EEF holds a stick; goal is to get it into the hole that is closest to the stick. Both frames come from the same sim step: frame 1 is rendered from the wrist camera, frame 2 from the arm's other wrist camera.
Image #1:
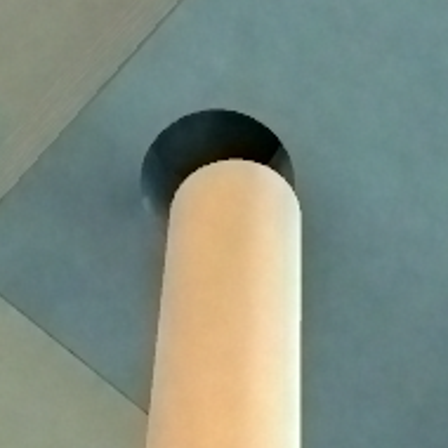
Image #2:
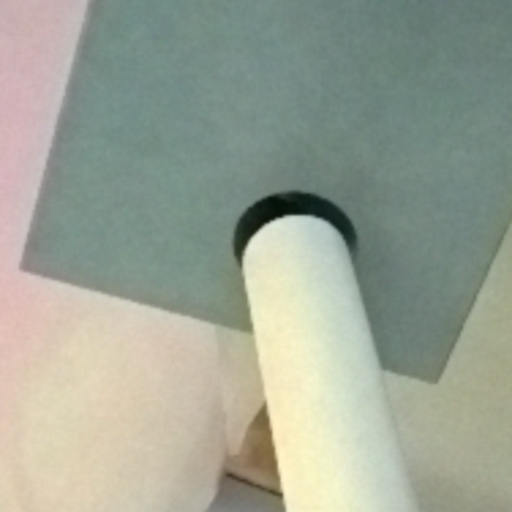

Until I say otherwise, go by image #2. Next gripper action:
Swing the stick's rear end 10° left and 3° away from the camera, pivoting on its leading end. Shift the stick 2 mm away from the camera. Then push it straight in.
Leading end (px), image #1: (235, 215)
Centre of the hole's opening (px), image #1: (217, 183)
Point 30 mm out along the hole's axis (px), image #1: (219, 273)
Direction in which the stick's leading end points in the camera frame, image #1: [0.09, -0.56, 0.82]
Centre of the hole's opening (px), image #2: (295, 245)
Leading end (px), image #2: (295, 259)
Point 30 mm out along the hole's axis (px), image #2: (283, 370)
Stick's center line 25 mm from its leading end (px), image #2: (319, 359)
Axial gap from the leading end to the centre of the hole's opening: 7 mm
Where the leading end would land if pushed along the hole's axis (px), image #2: (298, 231)
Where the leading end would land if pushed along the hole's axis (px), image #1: (234, 194)
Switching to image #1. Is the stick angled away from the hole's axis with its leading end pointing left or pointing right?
Right
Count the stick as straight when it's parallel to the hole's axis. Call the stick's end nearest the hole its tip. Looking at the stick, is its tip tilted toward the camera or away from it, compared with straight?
toward
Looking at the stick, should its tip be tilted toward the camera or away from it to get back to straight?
away
